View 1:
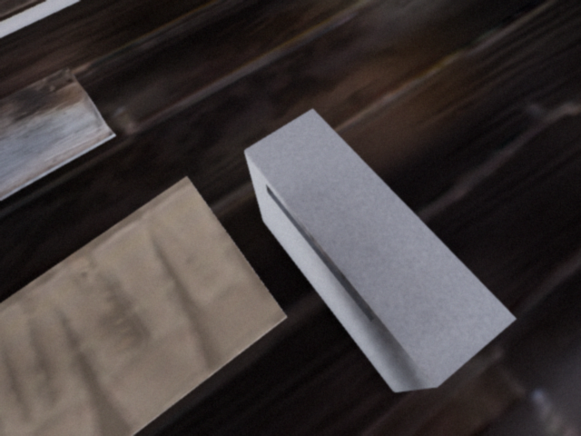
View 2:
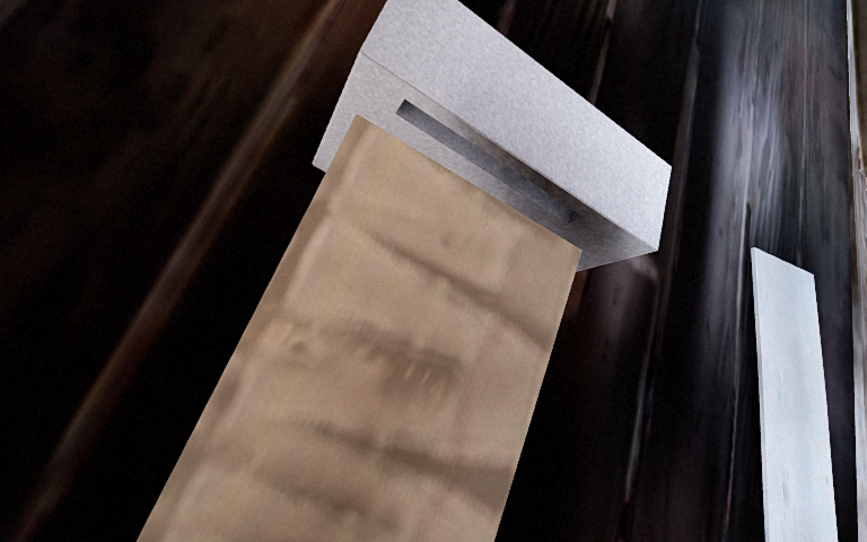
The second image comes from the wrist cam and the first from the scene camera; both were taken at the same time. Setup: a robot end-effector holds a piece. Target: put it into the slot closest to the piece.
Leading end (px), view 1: (232, 240)
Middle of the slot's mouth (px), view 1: (315, 248)
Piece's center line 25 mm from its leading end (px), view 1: (171, 285)
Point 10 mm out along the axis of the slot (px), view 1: (294, 262)
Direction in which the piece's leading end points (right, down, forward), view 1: [0.80, -0.58, 0.13]
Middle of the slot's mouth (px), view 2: (495, 168)
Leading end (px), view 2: (478, 190)
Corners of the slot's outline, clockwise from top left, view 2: (404, 98), (584, 217), (567, 223), (394, 113)
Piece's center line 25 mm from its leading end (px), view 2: (440, 286)
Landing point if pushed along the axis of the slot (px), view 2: (507, 107)
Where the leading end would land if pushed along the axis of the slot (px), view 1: (294, 199)
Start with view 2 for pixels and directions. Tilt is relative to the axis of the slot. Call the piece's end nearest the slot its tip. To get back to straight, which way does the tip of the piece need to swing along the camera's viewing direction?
Away from the camera
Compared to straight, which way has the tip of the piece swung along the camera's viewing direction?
Toward the camera
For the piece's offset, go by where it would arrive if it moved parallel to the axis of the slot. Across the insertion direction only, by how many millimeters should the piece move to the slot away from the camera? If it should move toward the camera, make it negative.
+26 mm
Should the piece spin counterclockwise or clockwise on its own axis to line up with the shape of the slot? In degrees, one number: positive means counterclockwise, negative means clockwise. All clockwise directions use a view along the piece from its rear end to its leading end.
-0.8
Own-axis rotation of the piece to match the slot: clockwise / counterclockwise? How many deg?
0.8° clockwise
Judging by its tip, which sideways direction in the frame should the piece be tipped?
Left
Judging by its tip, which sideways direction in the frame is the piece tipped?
Right
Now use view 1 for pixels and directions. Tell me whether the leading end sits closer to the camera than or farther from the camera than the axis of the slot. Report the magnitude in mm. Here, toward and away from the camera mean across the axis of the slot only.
17 mm closer
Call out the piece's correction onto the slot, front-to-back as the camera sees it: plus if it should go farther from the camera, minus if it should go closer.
+17 mm
